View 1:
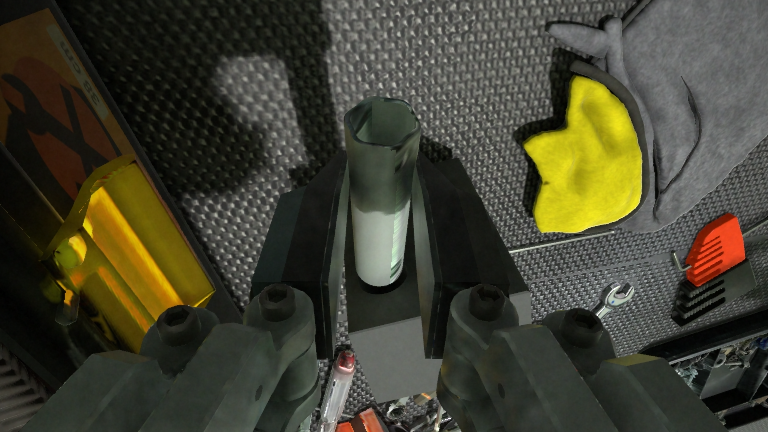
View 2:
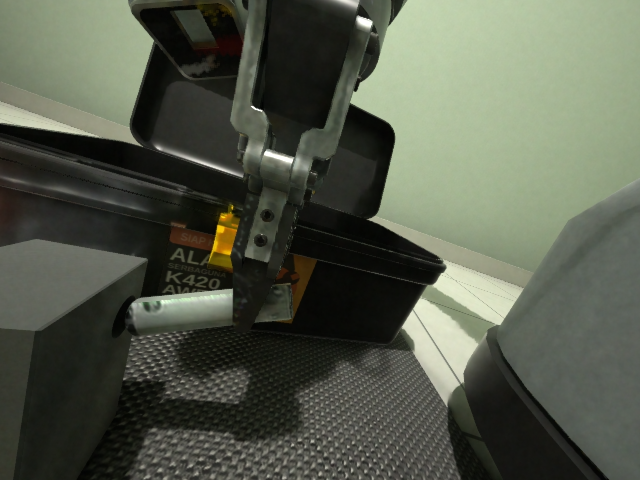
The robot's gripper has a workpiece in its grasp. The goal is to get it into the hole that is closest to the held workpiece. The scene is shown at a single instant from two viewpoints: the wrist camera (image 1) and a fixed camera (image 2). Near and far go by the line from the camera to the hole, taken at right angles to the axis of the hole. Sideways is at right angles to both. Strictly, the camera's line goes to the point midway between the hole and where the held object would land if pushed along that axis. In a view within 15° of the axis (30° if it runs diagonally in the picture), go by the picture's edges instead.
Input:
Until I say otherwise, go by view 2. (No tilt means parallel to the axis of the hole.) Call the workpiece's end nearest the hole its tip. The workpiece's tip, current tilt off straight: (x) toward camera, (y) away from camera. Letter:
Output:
y
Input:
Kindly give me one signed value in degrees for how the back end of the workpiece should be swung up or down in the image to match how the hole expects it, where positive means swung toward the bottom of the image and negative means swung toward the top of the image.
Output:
+12°
